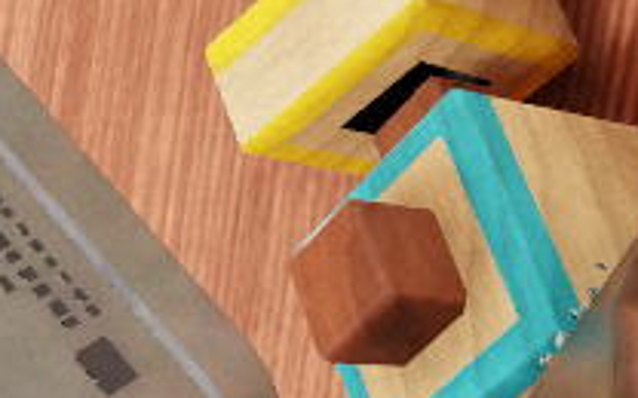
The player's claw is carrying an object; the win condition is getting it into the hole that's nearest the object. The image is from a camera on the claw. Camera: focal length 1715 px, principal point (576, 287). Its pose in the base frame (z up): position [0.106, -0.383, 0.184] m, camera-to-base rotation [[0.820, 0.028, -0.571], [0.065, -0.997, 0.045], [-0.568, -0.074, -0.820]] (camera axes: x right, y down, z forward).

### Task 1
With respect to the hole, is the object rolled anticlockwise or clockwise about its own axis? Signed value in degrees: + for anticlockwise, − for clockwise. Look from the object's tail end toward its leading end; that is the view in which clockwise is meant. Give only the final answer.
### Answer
+7

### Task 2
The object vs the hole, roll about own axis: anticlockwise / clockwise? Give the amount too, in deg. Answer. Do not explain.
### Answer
7° anticlockwise

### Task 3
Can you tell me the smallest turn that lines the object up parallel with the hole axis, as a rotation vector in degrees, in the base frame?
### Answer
[4, 2, -2]
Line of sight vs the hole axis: 62°
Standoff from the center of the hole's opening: 1.8 mm
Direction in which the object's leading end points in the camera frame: [-0.37, -0.83, 0.42]

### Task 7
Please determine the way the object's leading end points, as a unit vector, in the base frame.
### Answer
[-0.56, 0.82, -0.07]

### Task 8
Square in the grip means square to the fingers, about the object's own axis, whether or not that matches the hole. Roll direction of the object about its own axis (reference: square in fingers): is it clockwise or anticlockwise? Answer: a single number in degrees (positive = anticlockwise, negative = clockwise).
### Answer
+6

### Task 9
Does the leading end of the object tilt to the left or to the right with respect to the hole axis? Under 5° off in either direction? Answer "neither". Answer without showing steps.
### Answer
neither
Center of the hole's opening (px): (418, 104)
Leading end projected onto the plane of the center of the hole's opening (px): (432, 97)

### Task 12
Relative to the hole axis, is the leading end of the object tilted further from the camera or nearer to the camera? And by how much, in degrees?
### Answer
5° further
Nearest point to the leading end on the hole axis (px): (423, 116)
